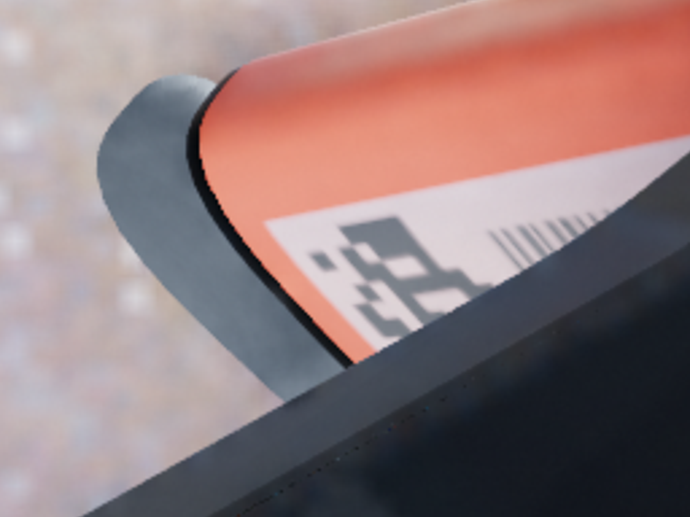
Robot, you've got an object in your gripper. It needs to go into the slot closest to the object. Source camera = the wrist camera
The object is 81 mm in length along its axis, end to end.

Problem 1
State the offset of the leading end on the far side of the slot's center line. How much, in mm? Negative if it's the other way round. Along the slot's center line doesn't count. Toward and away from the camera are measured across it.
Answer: 0.6
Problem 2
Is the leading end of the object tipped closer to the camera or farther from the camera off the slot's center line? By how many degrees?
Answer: closer, 8 deg
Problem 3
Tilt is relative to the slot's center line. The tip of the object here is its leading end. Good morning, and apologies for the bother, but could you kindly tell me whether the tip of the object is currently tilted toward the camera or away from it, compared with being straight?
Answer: Toward
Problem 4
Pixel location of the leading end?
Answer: [350, 251]
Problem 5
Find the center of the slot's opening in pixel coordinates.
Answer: [282, 264]
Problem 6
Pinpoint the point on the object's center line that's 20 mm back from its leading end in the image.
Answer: [581, 209]
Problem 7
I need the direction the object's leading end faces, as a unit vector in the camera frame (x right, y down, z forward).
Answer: [-0.67, 0.13, 0.73]
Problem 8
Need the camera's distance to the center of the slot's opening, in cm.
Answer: 17.8 cm
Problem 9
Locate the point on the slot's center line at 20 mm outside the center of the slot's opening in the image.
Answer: [456, 231]
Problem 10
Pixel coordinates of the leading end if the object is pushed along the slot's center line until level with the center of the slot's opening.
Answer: [291, 262]
